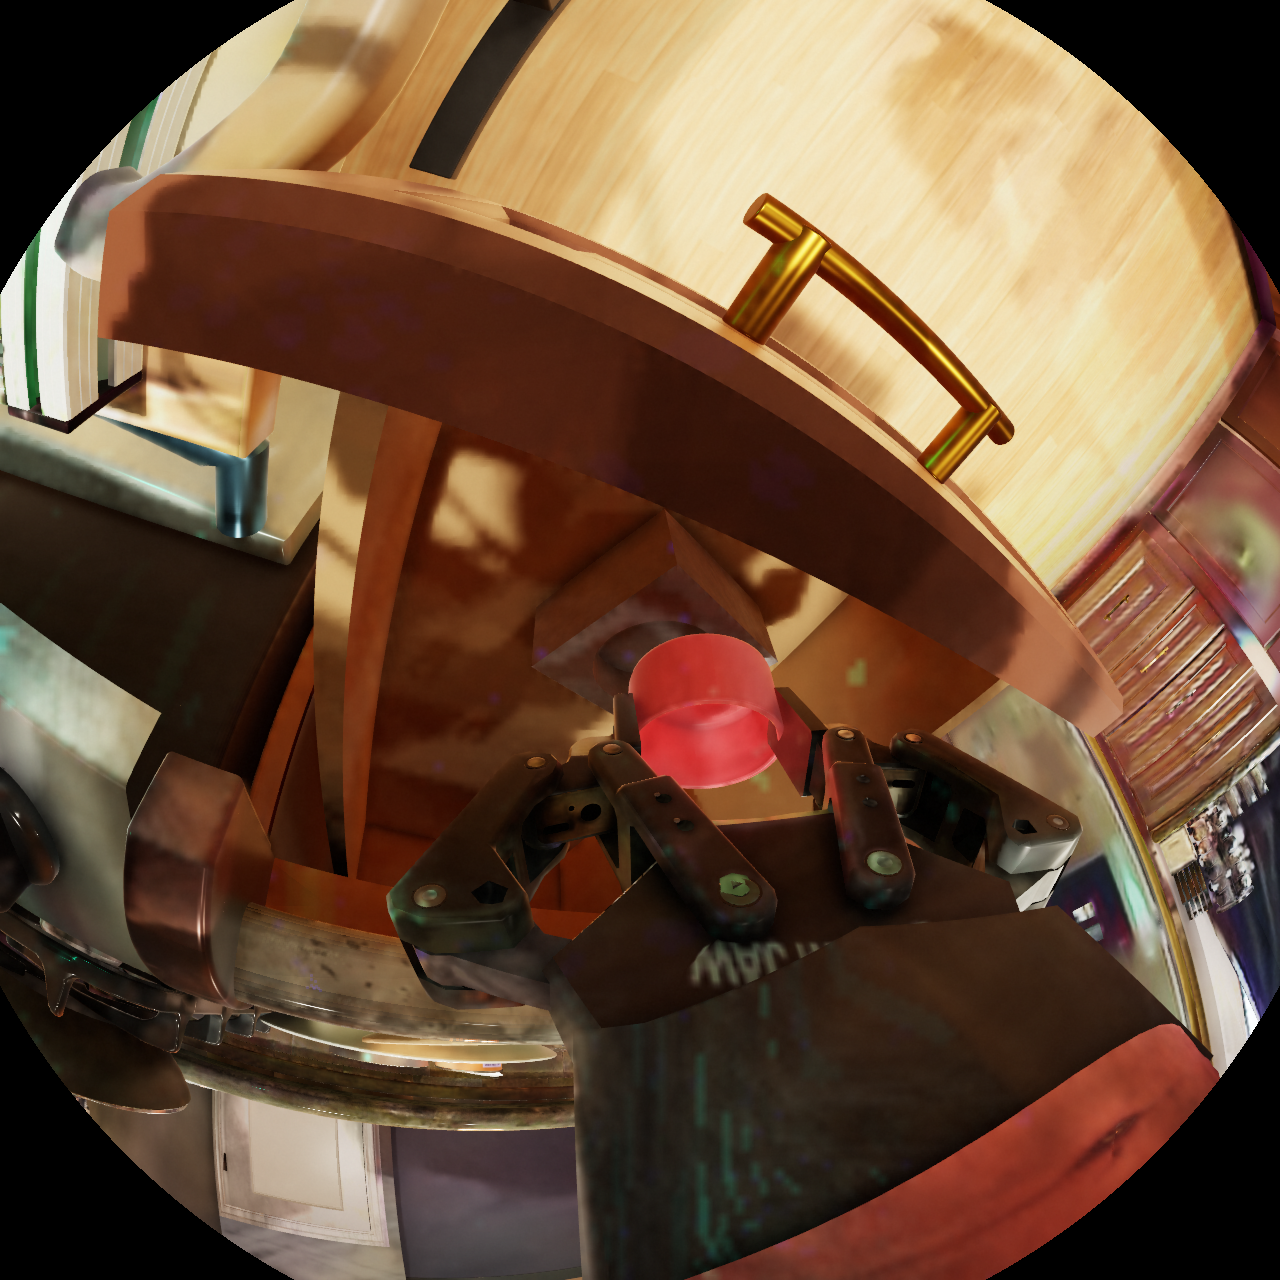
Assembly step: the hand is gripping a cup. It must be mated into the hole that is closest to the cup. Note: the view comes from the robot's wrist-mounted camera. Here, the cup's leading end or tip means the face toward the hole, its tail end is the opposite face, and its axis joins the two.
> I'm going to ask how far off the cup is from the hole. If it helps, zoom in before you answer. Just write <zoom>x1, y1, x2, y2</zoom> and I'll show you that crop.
<zoom>520, 470, 860, 810</zoom>
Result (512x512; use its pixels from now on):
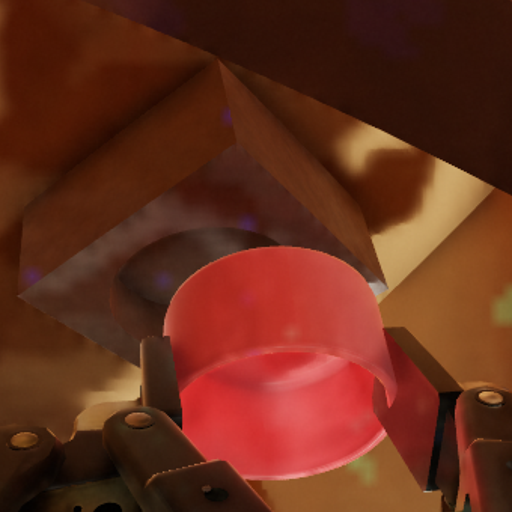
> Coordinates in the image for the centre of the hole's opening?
[206, 296]
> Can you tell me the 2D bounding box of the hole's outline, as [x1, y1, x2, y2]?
[109, 227, 301, 352]
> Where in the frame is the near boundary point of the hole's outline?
[191, 229]
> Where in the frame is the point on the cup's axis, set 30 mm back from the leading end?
[280, 418]
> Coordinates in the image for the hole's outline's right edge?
[301, 279]
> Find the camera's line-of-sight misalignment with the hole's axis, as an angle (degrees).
50 degrees
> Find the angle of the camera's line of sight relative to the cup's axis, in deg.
49 degrees
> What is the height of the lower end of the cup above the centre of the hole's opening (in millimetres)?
24.5 mm
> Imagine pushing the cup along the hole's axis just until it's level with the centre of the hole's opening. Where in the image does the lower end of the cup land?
[256, 245]
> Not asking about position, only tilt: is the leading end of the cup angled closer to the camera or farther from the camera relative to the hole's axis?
Farther
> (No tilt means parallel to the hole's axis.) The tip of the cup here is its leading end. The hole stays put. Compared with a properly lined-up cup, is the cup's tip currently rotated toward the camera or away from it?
The tip is rotated 4° away from the camera.
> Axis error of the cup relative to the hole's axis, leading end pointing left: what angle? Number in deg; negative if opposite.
-5
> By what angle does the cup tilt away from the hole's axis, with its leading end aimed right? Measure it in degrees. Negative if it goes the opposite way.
5
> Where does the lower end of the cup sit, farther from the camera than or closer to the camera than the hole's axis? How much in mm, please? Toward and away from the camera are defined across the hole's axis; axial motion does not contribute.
Closer, 17.2 mm
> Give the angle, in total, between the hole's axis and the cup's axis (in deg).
6 degrees
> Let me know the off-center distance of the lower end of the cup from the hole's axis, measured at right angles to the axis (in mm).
23.5 mm
